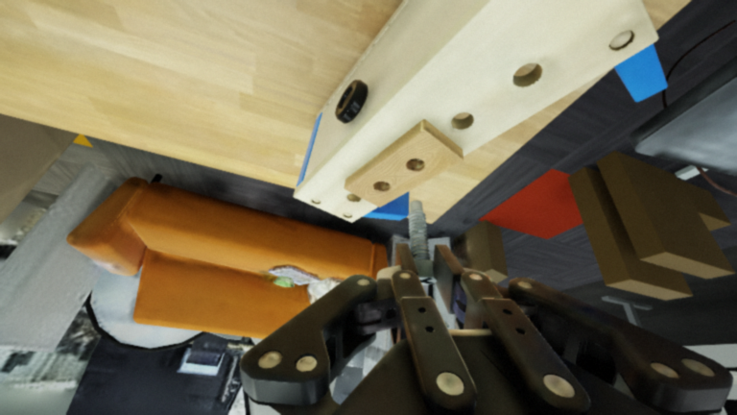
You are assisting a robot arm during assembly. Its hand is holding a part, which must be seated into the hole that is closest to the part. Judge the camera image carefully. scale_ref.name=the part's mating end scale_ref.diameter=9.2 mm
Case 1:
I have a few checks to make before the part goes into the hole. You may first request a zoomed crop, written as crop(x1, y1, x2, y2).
crop(340, 120, 480, 260)
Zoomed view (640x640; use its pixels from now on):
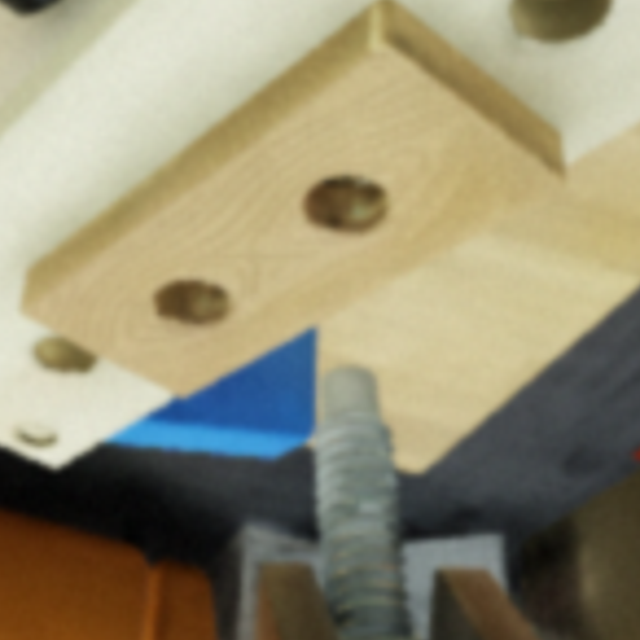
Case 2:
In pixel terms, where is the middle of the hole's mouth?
(345, 206)
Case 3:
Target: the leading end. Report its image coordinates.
(347, 378)
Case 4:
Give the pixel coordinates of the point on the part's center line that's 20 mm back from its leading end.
(357, 502)
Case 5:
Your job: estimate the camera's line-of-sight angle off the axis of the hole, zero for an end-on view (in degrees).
49
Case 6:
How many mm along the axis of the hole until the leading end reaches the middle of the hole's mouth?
29 mm
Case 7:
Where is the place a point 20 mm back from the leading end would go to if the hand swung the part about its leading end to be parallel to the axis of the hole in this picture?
(345, 500)
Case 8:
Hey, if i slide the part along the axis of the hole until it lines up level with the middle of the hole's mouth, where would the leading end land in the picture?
(349, 227)
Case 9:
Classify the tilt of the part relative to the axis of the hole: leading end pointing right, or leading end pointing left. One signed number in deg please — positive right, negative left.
-5
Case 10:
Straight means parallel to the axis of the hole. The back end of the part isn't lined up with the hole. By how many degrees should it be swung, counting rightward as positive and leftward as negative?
-5°
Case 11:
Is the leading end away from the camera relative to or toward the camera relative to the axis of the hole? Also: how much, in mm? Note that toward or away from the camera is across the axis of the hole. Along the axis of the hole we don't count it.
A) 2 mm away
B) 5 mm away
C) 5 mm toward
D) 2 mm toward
B
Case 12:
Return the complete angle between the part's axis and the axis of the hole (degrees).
5
